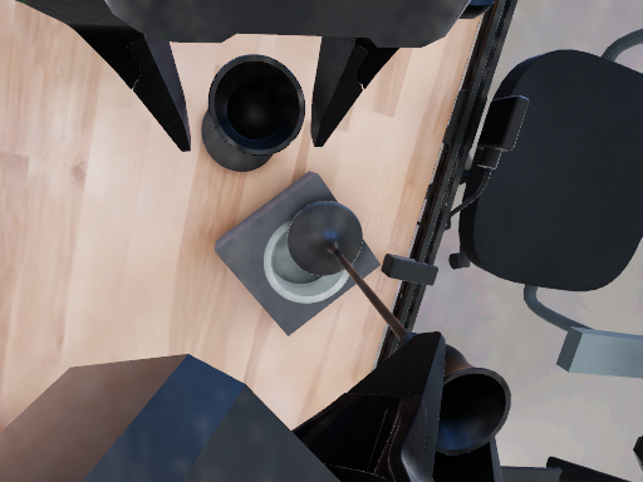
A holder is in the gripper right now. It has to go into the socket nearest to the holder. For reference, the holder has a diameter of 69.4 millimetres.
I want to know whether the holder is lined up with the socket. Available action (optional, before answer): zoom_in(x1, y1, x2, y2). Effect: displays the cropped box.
zoom_in(230, 150, 460, 380)
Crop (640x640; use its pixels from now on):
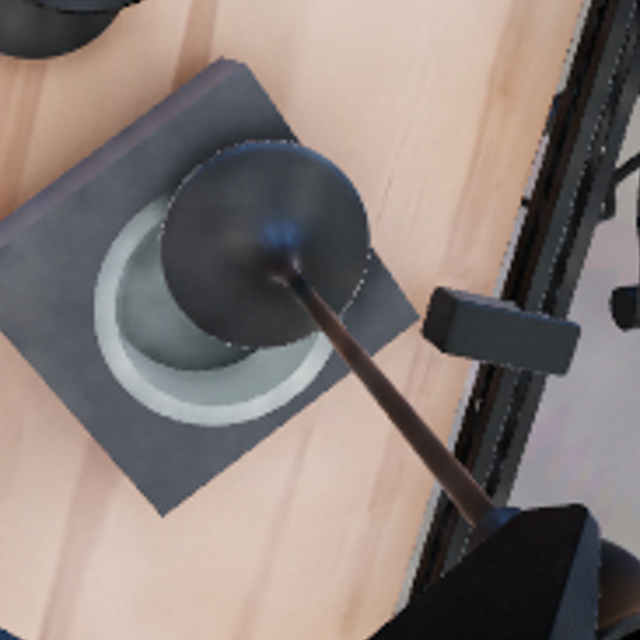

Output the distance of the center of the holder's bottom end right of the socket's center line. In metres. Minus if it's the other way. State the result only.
+0.0132

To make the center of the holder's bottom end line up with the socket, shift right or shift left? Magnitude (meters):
Left, 0.0132 m

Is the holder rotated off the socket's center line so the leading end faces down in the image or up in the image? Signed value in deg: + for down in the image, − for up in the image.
-1

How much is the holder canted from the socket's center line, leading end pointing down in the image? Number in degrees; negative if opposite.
-1

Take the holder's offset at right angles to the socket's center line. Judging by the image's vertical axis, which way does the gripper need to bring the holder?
Down

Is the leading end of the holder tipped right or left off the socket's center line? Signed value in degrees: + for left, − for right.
-2

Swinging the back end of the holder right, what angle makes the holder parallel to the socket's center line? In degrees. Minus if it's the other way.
+2
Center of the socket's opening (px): (223, 305)
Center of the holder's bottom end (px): (265, 245)
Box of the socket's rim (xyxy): [115, 199, 325, 406]
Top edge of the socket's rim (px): (222, 199)
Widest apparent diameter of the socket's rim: 216 px
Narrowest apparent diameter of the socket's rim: 201 px
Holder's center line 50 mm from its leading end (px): (300, 289)
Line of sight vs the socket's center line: 20°

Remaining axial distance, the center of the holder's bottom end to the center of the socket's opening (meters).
Hard to tell from this far: roughly 0.0000 to 0.0300 m. A closer look would help.
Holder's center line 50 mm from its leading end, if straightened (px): (307, 284)
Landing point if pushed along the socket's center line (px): (261, 242)
